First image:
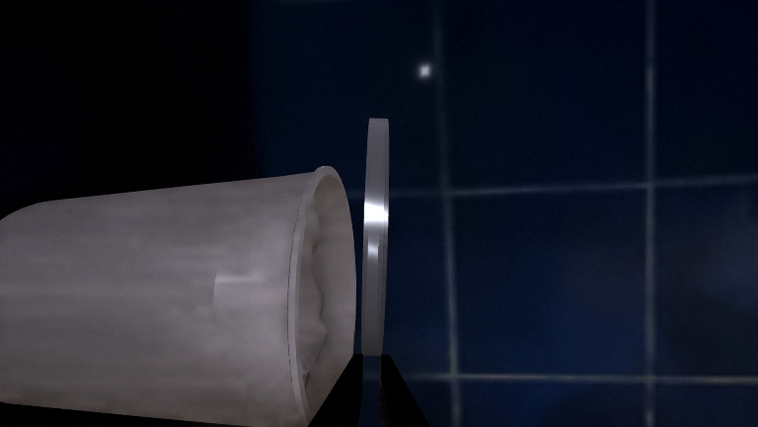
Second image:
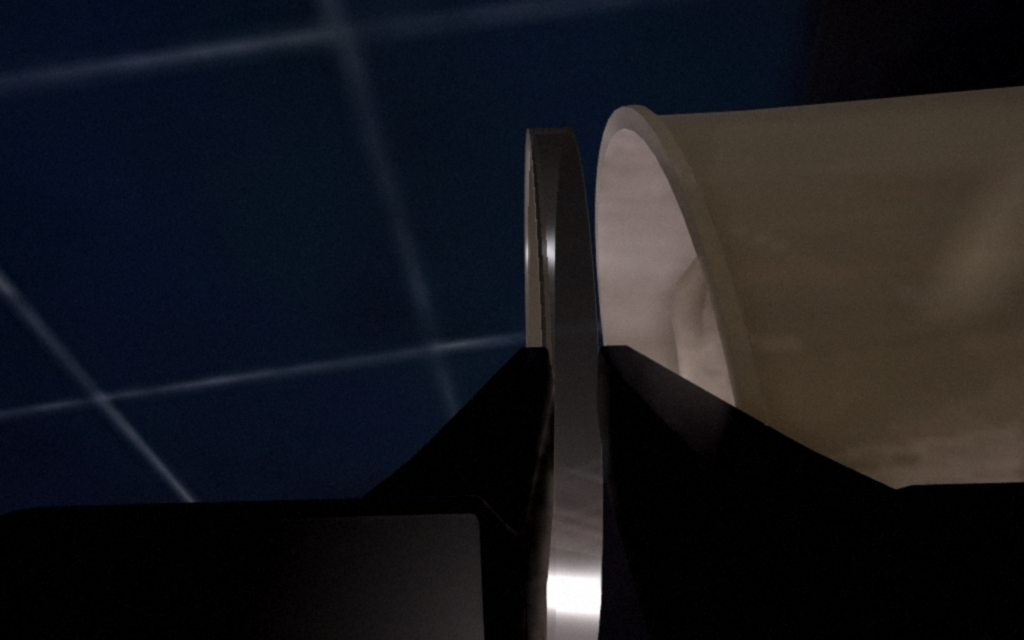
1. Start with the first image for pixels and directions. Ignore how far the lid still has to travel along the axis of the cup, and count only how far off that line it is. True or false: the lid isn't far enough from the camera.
False
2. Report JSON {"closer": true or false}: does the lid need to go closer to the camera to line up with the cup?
{"closer": true}
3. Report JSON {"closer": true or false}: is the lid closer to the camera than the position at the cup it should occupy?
{"closer": false}
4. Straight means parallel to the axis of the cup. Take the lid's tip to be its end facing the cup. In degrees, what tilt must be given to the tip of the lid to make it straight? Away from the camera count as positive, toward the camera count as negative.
+7°
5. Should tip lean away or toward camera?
away
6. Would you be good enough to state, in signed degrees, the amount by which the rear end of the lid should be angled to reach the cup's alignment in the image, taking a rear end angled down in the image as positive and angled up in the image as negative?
-3°
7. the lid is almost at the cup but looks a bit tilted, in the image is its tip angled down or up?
its tip is angled up.
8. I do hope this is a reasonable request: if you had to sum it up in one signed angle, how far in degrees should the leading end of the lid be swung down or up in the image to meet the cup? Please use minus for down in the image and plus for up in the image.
-3°
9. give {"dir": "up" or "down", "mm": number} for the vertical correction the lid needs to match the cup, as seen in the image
{"dir": "down", "mm": 26.9}
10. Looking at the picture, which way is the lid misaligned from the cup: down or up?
Up
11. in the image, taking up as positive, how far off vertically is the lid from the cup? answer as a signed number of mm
+26.9 mm
